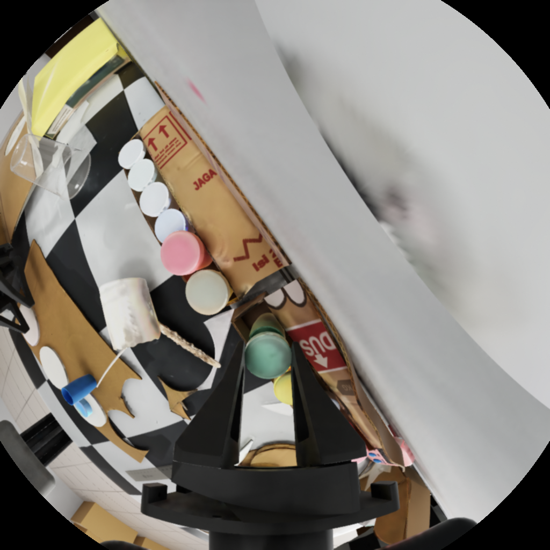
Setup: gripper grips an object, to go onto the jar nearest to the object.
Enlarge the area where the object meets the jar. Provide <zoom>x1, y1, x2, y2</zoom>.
<zoom>210, 300, 310, 400</zoom>
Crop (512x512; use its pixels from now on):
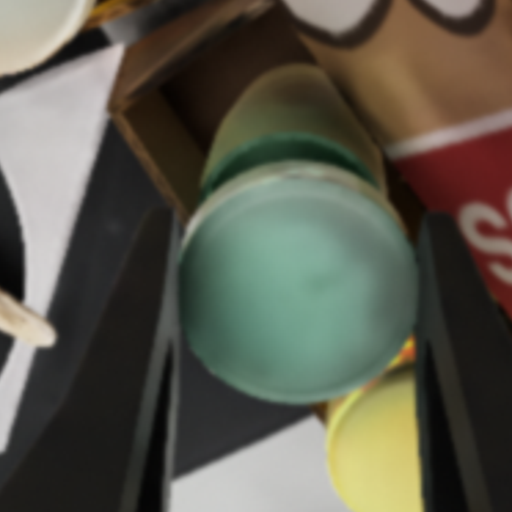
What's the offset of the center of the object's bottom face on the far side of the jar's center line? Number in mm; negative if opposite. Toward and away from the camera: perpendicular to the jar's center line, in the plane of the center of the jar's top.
5.4
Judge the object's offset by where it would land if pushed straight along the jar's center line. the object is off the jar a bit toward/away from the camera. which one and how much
away, 5.4 mm
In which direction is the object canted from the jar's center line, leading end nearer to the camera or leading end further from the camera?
Further
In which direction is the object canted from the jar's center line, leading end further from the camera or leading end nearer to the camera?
Further
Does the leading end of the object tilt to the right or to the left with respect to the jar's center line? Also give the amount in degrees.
Left, 2°
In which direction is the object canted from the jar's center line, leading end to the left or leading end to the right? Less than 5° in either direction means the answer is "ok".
ok
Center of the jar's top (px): (291, 221)
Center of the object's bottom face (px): (296, 272)
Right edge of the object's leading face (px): (413, 277)
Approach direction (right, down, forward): [-0.01, -0.05, 1.00]
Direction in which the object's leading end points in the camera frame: [-0.06, 0.02, 1.00]
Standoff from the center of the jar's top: 4.6 mm
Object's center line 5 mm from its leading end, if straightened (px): (295, 288)
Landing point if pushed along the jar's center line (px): (297, 259)
